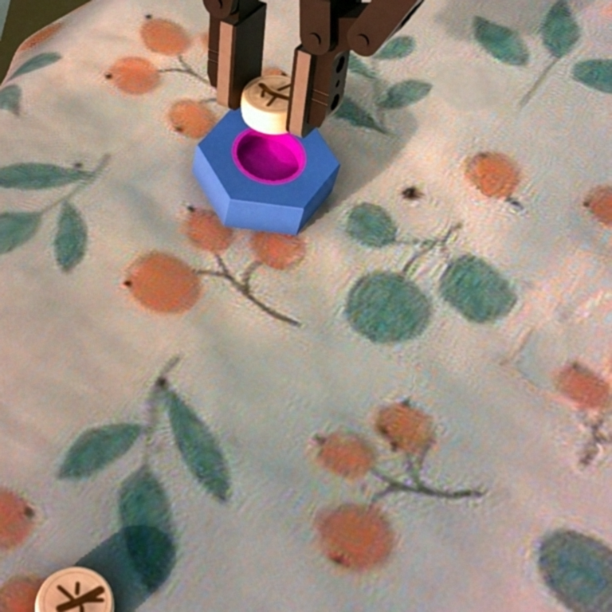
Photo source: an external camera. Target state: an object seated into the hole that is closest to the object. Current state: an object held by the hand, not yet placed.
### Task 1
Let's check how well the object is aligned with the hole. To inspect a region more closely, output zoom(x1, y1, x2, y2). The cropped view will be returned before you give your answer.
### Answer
zoom(190, 60, 370, 240)
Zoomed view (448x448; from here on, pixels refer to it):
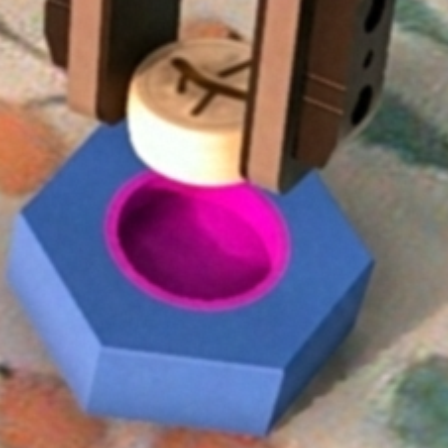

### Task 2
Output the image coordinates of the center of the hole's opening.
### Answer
[197, 235]

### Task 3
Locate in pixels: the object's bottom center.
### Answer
[209, 136]

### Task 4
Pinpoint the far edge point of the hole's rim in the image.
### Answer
[212, 176]

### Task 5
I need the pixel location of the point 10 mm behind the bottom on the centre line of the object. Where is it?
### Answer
[212, 84]

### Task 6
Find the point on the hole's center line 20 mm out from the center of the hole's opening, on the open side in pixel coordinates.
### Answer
[218, 154]

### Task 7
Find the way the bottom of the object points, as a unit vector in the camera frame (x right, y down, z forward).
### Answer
[-0.05, 0.68, 0.73]

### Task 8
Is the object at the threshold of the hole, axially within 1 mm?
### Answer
no

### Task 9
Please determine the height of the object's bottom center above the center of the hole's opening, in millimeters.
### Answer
26.8 mm

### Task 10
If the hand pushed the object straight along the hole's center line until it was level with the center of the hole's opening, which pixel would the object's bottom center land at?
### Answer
[183, 247]

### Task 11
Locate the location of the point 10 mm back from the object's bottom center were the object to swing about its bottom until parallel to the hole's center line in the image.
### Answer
[220, 93]

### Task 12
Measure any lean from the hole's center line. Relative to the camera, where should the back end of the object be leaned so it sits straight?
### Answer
Toward the camera

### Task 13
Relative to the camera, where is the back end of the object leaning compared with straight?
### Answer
Away from the camera

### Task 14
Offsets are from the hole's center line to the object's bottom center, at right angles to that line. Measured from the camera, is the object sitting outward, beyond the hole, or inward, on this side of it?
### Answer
Inward

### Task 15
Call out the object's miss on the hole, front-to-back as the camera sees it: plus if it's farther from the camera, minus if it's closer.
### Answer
-3.0 mm

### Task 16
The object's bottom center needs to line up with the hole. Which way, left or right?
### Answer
right

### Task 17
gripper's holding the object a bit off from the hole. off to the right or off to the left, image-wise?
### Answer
to the left

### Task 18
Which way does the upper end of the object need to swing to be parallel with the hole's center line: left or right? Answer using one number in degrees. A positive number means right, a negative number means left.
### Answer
8.9
